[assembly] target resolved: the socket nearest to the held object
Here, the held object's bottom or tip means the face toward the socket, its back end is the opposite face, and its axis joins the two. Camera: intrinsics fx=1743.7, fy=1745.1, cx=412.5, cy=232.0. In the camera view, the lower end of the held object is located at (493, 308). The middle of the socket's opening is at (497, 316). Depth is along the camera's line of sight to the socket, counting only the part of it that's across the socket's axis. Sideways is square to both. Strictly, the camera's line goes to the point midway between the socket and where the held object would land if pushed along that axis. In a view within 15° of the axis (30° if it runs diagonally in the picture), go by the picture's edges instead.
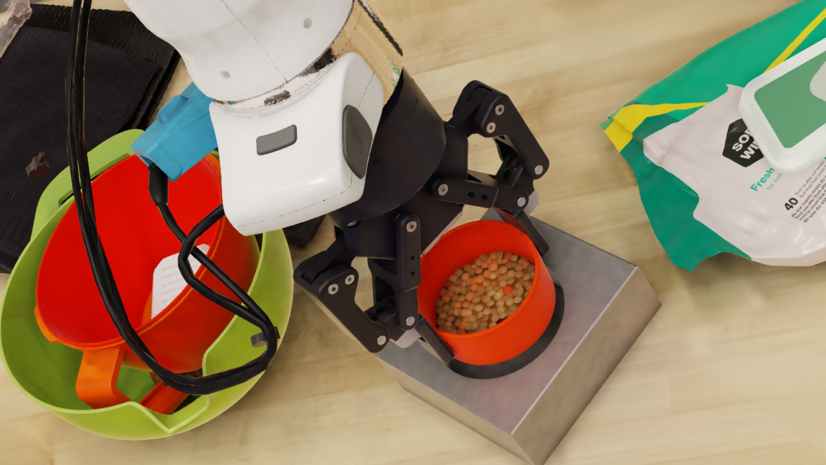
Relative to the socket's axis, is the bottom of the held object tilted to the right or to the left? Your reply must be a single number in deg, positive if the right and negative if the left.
-2
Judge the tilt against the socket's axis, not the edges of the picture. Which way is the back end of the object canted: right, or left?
It's canted right.
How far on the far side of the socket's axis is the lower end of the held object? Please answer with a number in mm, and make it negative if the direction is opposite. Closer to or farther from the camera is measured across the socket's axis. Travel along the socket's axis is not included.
1.6
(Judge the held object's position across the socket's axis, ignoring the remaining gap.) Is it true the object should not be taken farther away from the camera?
Yes
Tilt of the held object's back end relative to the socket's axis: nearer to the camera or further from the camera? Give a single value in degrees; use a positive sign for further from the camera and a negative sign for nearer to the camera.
-3
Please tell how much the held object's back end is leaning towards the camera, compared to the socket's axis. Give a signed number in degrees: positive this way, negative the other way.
3
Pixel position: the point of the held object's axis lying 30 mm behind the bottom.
(475, 280)
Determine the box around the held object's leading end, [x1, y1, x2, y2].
[433, 252, 555, 365]
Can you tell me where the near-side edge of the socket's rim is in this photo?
(531, 362)
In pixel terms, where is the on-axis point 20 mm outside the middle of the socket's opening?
(483, 297)
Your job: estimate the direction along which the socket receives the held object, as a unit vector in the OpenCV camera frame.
[0.42, 0.55, 0.72]
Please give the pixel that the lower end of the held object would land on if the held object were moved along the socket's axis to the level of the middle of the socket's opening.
(497, 313)
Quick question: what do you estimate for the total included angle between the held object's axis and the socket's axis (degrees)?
4°
